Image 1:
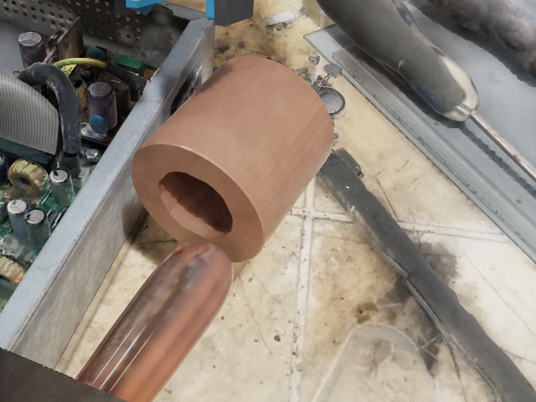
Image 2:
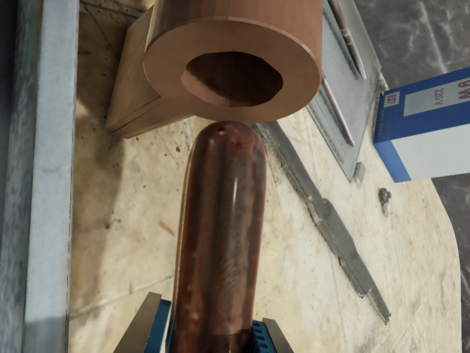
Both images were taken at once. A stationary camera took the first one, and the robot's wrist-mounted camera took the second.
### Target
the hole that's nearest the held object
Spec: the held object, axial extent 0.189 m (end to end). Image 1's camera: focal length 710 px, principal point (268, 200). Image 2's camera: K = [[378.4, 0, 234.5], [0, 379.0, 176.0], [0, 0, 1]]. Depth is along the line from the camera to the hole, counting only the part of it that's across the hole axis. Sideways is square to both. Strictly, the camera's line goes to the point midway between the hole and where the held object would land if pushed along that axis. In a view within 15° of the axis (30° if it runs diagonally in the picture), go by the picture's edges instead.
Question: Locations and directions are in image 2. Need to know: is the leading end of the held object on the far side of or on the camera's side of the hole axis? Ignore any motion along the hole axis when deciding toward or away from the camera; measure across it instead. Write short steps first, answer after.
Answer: Image 2: leading end at (230, 126), hole at (231, 82)
Image 1: leading end at (215, 254), hole at (195, 206)
Let g be the gap along the axis, d the offset away from image 2's camera, and s the offset to the right in image 2
s ≈ 1.1 mm
In image 2 it looks 13.6 mm out along the axis: 0.84 g + 0.55 d = 13.6
In image 1 it looks 14.8 mm across the axis (right is positive): 0.93 d + 0.37 s = 14.8
Solving: g = 6.1 mm, d = 15.5 mm
=> Far side
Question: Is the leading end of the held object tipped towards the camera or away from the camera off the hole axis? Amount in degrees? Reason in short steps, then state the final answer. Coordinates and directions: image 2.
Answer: If it were straight, the held object would be seen about 63° from end-on
It's seen about 64° from end-on
Its tail end leans 64 - 63 = 1° away from the camera, so its leading end points towards the camera
=> 1° towards
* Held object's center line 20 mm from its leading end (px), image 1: (180, 300)
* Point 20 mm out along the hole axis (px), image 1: (158, 249)
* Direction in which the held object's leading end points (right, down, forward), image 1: [0.48, -0.66, 0.58]
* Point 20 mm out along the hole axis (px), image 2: (224, 146)
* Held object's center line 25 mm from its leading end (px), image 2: (222, 201)
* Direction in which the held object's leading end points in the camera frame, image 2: [0.09, -0.94, 0.32]
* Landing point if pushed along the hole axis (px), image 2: (232, 110)
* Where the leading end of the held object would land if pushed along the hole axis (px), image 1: (225, 241)
